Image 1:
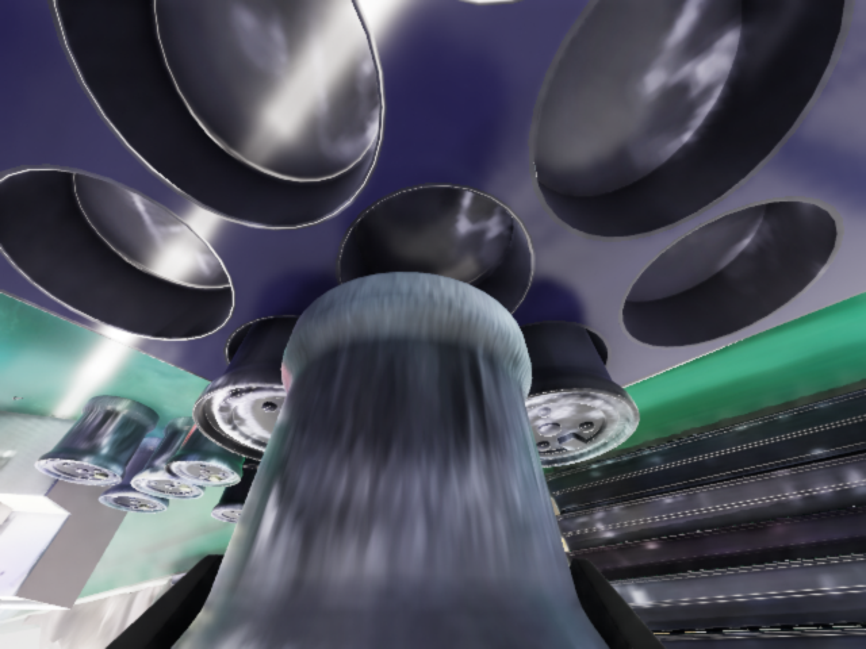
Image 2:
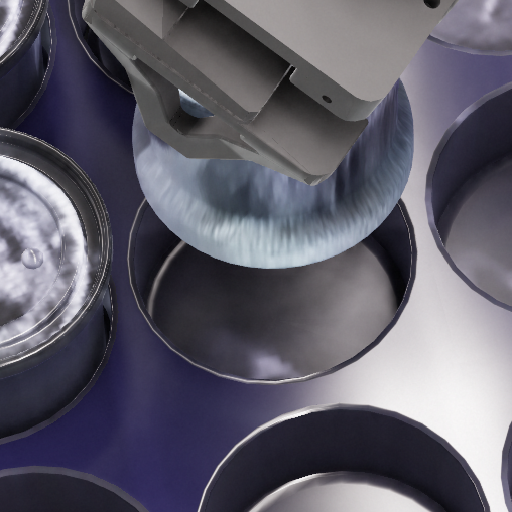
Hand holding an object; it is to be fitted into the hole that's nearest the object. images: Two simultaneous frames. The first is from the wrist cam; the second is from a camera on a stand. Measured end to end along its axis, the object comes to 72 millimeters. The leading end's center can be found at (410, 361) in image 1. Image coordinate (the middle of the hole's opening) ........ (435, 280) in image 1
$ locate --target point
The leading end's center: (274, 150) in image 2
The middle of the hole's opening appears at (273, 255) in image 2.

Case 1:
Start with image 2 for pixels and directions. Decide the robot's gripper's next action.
Move the object 0.0014 m left and 0.0091 m closer to the camera. Then guide it straight in.
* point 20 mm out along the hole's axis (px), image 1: (436, 315)
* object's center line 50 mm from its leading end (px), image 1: (401, 552)
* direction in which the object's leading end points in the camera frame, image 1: [-0.01, -0.71, 0.71]
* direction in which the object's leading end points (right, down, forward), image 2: [-0.03, 0.50, 0.86]
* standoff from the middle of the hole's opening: 0.0374 m
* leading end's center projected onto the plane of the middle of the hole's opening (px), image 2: (277, 225)
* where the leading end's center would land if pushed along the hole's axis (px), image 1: (413, 287)
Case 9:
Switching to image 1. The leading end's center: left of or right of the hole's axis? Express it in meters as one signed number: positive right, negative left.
-0.0085
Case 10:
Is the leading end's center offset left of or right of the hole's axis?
left
